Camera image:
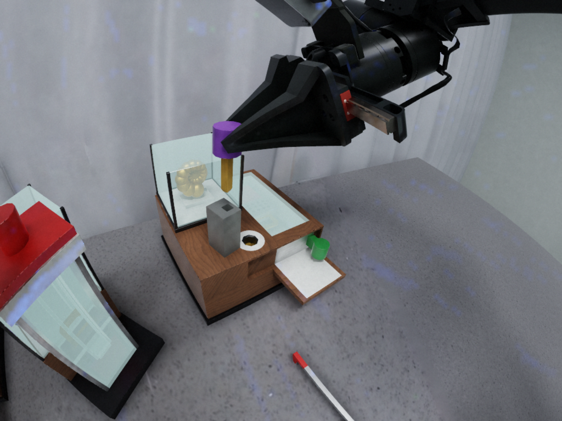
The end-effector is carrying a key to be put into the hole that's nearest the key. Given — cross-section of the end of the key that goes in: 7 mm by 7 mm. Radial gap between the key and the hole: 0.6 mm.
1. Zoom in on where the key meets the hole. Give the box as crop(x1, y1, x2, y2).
crop(180, 150, 280, 250)
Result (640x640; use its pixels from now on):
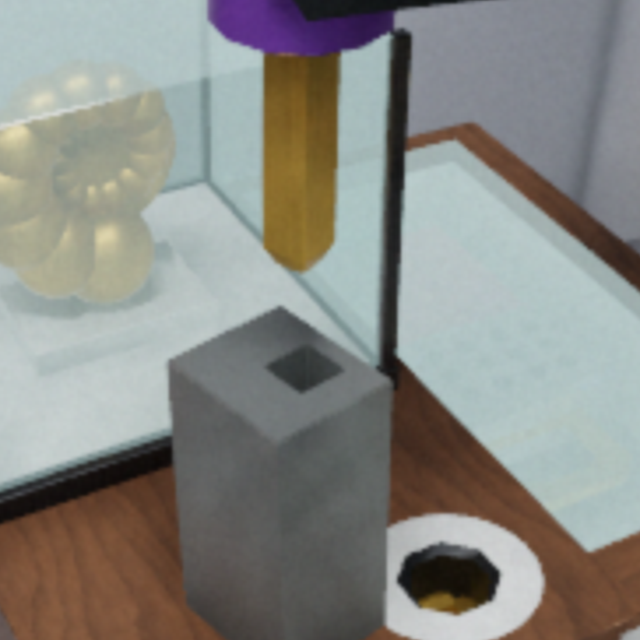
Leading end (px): (298, 262)
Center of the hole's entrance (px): (304, 368)
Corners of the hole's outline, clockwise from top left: (262, 366), (307, 343), (346, 370), (301, 394)
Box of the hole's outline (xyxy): [262, 343, 346, 394]
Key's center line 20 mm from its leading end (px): (300, 126)
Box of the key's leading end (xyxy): [268, 246, 329, 279]
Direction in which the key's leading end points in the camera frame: [-0.12, 0.79, 0.59]
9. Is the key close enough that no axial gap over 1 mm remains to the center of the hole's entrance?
No
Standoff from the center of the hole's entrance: 17.0 mm
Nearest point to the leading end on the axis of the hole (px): (304, 263)
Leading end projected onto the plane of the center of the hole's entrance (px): (299, 367)
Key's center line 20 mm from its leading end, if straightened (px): (300, 126)
